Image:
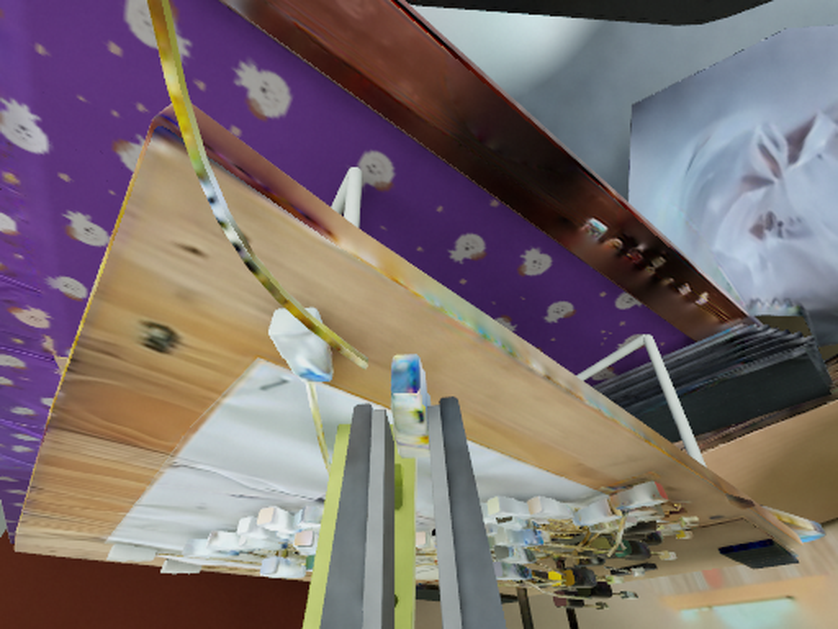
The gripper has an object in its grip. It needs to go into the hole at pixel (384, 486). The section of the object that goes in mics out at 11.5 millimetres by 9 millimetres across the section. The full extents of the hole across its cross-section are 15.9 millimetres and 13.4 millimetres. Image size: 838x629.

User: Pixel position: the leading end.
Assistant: [416, 437]
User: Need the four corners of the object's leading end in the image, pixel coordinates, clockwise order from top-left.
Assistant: [400, 418], [432, 417], [433, 458], [398, 459]
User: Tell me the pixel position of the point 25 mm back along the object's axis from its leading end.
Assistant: [408, 387]
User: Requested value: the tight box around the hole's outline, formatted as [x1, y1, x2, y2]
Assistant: [363, 463, 404, 510]
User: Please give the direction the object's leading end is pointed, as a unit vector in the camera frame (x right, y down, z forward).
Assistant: [0.07, 0.68, 0.73]
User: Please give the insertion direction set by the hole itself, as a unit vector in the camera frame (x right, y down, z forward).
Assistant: [0.01, 0.69, 0.72]
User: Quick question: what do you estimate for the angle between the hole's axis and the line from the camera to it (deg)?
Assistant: 20
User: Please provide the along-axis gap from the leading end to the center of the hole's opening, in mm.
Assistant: 44
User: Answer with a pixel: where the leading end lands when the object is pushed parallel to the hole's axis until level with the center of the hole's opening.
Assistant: [417, 493]
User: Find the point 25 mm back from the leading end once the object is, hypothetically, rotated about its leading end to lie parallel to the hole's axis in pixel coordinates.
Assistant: [414, 386]
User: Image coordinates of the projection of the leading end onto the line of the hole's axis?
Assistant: [372, 428]
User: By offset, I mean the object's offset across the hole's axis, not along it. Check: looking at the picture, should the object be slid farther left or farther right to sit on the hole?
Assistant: Farther left
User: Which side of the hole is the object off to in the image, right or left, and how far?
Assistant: Right, 11 mm
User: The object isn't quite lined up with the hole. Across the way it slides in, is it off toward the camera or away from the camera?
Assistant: toward
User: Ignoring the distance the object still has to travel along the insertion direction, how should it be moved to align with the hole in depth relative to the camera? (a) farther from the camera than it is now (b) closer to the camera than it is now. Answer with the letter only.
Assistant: a
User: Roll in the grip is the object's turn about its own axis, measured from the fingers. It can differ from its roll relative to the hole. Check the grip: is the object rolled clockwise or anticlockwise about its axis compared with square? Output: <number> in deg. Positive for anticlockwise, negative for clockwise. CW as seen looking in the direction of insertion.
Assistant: -3
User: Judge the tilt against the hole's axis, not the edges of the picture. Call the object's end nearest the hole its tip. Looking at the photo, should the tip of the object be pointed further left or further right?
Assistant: It should be pointed further left.
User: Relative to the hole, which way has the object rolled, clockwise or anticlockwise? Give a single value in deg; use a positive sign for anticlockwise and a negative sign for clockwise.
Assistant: 1
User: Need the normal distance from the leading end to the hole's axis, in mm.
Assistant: 12
